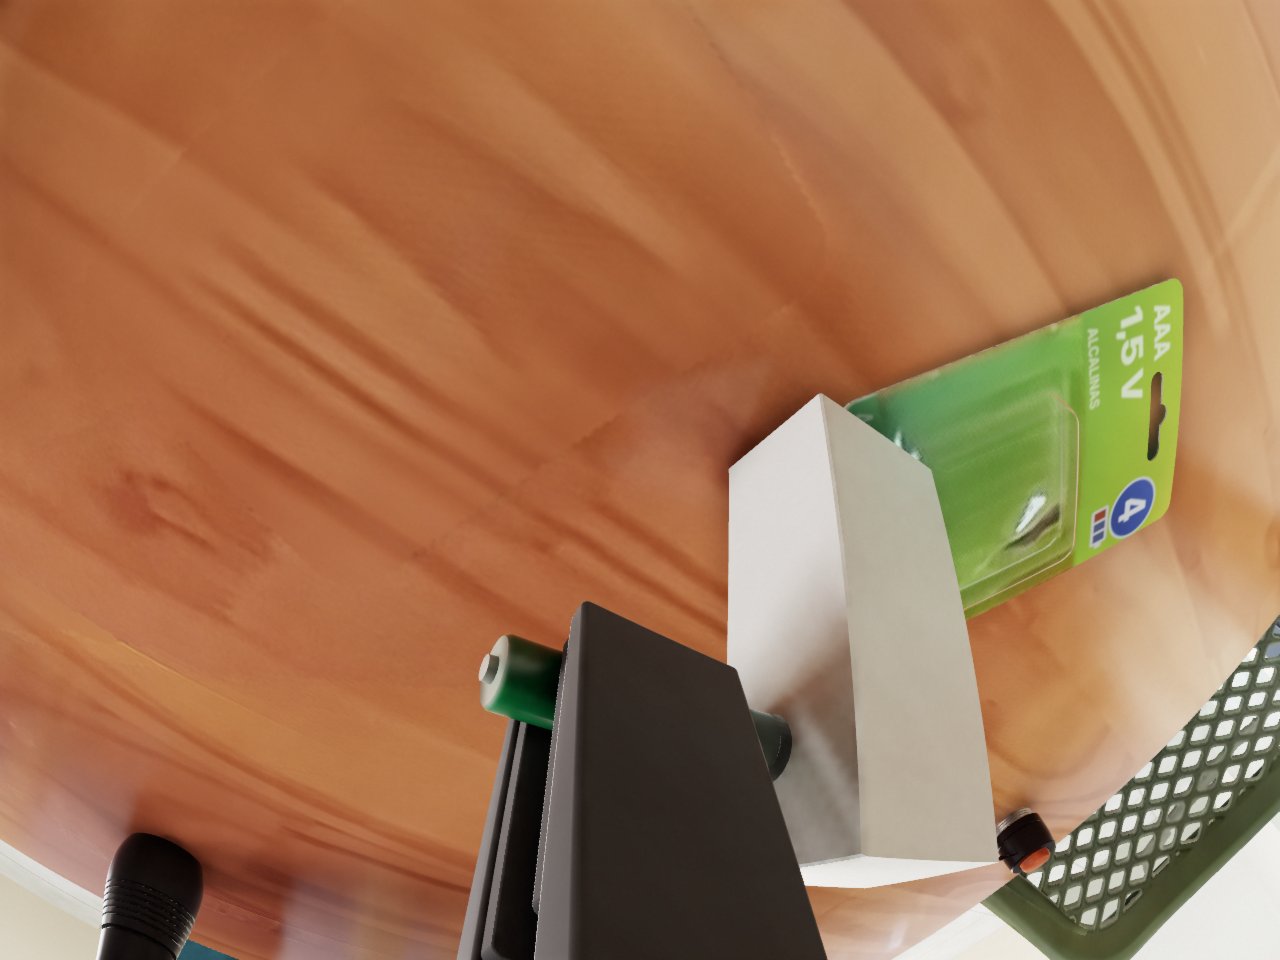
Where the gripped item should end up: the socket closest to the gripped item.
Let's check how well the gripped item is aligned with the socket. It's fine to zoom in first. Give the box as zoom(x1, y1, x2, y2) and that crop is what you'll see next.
zoom(710, 710, 840, 840)
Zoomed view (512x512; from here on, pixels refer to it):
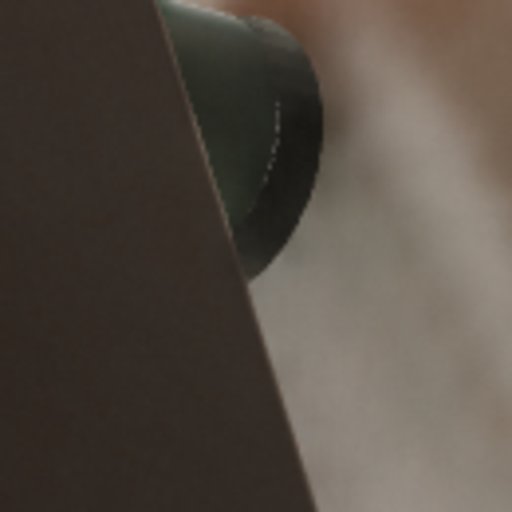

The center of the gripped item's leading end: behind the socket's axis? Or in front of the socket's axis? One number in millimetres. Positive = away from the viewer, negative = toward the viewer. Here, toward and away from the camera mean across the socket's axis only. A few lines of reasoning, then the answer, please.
Leading end at (197, 142), socket at (218, 158)
Gap along the axis ≈ 0.6 mm
Pushed straight in, it lands at (208, 145)
Its miss has a component of 13.4 px away from the viewer
Scale that way ≈ 16.41 px/mm
Offset = 13.4 / 16.41 = 0.8 mm
So: +0.8

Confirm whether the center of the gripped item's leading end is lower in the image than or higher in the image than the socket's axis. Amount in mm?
0.4 mm higher
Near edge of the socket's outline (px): (315, 182)
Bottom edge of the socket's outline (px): (176, 298)
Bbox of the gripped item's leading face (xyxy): [114, 14, 287, 270]
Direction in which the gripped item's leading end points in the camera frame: [0.85, 0.39, 0.35]
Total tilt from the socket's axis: 2°
